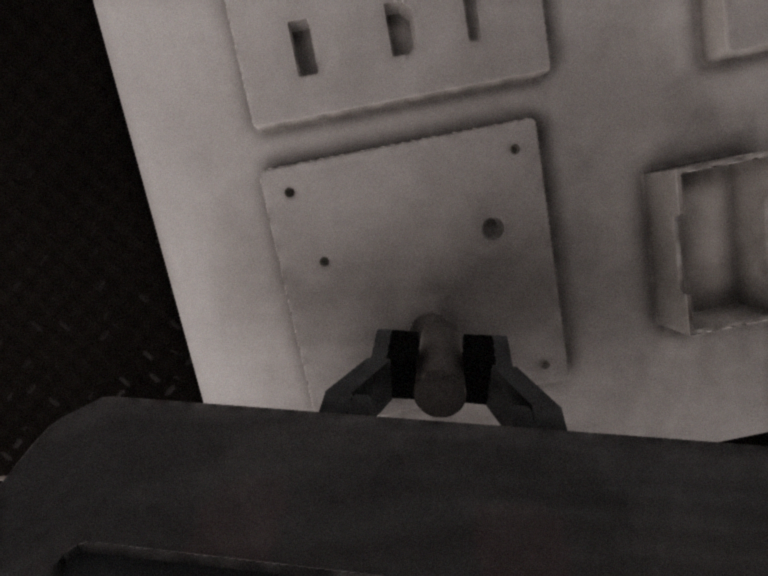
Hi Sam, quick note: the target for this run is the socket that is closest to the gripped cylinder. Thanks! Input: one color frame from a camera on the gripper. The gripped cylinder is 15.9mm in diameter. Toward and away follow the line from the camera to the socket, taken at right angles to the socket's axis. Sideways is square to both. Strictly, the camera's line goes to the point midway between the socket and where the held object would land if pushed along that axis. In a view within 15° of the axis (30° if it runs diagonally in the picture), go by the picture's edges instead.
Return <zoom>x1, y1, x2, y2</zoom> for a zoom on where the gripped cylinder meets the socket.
<zoom>370, 280, 490, 400</zoom>
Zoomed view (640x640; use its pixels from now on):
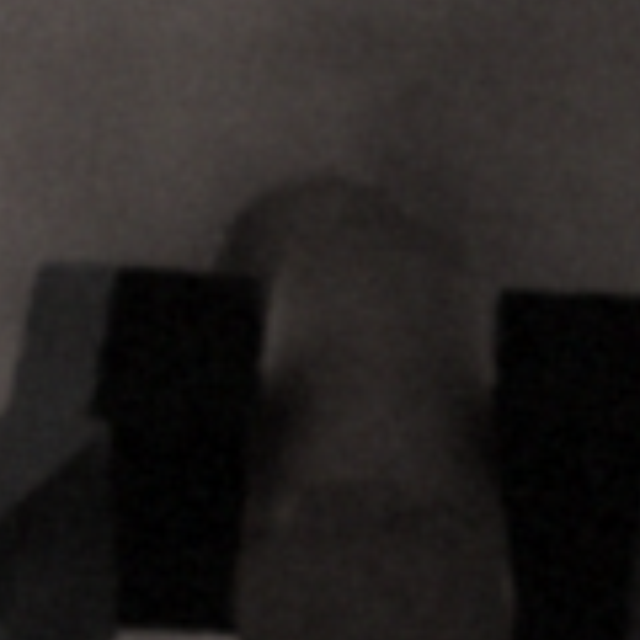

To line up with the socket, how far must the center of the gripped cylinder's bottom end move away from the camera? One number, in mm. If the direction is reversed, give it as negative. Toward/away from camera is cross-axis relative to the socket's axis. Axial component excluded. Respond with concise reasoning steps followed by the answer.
Leading end at (376, 305), socket at (324, 280)
Gap along the axis ≈ 5.5 mm
Pushed straight in, it lands at (365, 286)
Its miss has a component of 25.1 px away from the camera
Scale that way ≈ 12.34 px/mm
Offset = 25.1 / 12.34 = 2.0 mm
Answer: -2.0

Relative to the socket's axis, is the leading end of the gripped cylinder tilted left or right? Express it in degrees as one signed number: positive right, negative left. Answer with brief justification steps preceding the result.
Leading end at (376, 305)
30 mm back along its center line: (374, 469)
If it were straight, that would be at (451, 430)
The difference has a component of 86.1 px left
At about 15.63 px/mm, that's 86.1 / 15.63 = 5.5 mm
Its tail end leans asin(5.5 / 30) = 11° that way, so its leading end points right
Answer: 11

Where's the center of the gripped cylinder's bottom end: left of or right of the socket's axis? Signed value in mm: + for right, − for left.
2.5
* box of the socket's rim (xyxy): [214, 172, 433, 386]
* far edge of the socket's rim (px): (377, 373)
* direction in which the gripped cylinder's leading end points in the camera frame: [0.12, -0.25, 0.96]
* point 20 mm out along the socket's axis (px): (363, 353)
